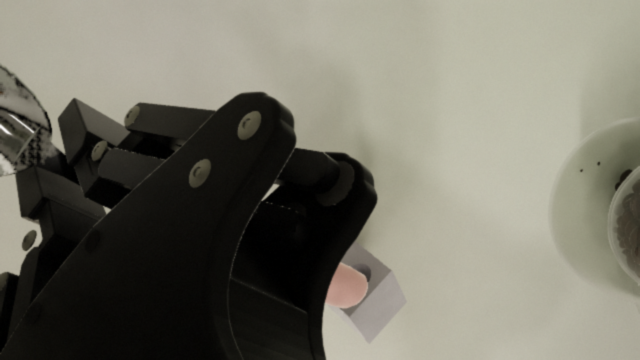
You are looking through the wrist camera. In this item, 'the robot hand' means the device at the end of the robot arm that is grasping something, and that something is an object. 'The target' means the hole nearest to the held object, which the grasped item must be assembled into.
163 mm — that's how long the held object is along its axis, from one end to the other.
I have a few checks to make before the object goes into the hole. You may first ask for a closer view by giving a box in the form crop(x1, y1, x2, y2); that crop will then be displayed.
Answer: crop(290, 210, 440, 360)
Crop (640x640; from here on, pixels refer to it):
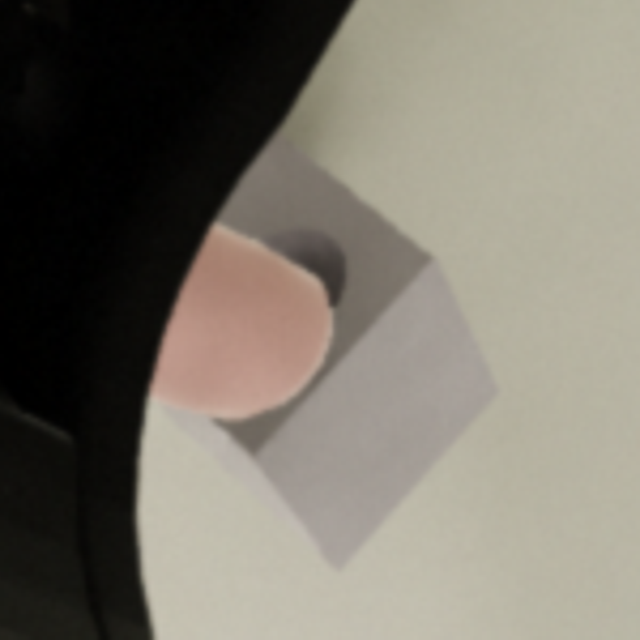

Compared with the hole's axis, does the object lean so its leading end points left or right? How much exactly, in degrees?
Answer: Right, 20 degrees

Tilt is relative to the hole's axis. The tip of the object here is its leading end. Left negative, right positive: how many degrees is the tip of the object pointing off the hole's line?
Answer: 20°

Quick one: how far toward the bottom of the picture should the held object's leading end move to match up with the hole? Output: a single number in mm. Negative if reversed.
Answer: -19.2
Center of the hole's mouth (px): (272, 298)
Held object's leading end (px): (296, 358)
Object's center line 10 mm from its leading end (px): (230, 330)
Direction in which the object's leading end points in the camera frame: [0.57, 0.36, 0.74]
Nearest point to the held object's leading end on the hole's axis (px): (182, 157)
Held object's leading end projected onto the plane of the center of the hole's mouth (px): (376, 482)
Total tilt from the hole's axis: 20 degrees
